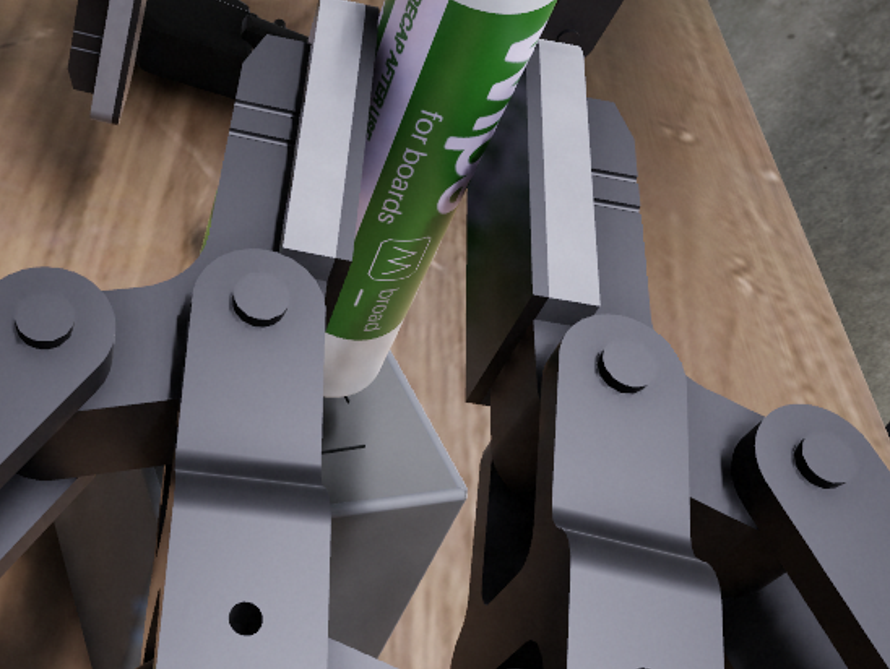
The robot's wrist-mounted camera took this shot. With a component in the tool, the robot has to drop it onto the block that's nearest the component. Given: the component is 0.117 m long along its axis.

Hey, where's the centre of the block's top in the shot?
(271,389)
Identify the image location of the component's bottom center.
(326,347)
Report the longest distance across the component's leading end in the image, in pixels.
115 px
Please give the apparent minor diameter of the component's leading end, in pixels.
98 px
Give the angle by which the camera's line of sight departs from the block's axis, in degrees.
46°
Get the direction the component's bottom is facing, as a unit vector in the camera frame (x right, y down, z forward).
[-0.15, 0.52, 0.84]
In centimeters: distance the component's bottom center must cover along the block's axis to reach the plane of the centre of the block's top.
1.70 cm
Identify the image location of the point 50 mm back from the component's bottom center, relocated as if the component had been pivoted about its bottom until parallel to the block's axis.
(430,78)
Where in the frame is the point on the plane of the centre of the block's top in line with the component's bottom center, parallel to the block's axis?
(299,418)
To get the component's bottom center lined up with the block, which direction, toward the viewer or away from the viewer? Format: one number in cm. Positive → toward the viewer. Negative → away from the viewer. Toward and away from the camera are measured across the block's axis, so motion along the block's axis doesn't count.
-0.42
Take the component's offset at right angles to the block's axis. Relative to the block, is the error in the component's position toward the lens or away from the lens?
Toward the lens
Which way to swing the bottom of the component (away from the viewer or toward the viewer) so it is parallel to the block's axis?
toward
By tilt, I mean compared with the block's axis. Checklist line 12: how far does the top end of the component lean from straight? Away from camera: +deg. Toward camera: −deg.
-18°
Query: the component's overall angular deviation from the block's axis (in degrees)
18°
